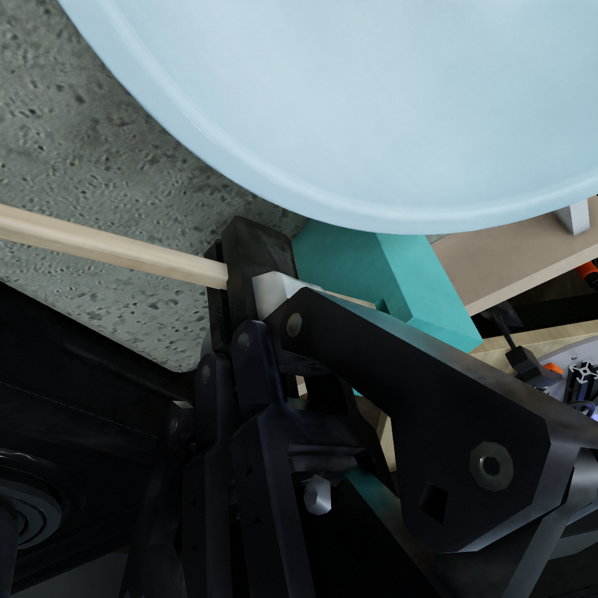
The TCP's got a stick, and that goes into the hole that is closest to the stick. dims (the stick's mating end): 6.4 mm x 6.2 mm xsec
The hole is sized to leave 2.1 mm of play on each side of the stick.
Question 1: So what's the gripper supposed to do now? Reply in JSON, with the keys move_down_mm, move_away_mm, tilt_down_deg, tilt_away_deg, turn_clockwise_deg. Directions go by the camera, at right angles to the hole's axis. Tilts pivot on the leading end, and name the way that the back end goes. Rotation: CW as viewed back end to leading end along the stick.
{"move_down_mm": -0.3, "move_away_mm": -2.4, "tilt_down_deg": -3, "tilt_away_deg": 6, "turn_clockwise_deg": -6}
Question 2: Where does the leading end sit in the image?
[371, 313]
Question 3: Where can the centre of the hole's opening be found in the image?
[377, 315]
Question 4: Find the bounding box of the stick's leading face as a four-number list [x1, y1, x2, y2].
[363, 302, 380, 325]
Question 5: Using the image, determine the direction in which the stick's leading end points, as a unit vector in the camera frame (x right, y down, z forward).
[0.76, 0.19, 0.62]
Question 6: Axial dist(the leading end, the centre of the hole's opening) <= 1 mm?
Yes
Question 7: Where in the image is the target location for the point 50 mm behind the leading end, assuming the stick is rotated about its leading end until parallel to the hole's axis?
[255, 275]
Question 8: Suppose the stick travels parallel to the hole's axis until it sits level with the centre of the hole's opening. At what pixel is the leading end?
[372, 314]
